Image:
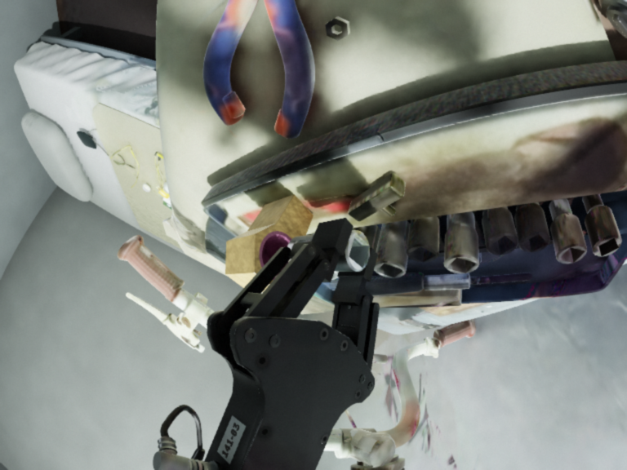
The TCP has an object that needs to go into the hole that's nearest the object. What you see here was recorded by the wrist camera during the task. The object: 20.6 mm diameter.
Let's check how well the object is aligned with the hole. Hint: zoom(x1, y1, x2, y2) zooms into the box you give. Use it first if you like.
zoom(230, 180, 400, 350)
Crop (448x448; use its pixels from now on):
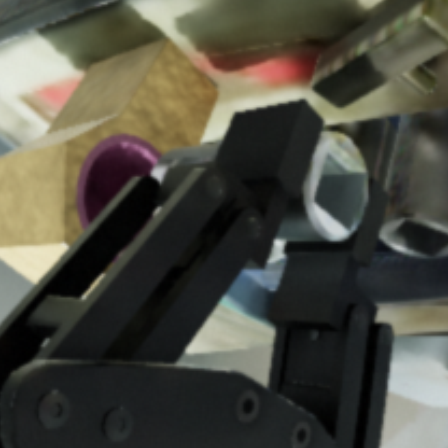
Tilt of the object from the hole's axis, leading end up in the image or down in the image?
Up
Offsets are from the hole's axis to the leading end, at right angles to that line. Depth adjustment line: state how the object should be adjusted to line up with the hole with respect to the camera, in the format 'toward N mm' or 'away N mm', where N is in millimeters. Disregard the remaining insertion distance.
toward 9.3 mm
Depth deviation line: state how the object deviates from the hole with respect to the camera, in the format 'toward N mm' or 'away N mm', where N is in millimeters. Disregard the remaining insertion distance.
away 9.3 mm
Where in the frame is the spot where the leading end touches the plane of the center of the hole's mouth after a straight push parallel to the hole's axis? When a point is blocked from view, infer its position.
(159, 195)
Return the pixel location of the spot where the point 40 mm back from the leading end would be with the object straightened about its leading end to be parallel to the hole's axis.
(325, 171)
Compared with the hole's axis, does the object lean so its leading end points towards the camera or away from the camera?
Away
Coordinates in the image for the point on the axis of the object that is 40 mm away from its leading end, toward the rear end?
(319, 187)
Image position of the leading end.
(180, 192)
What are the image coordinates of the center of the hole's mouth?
(130, 200)
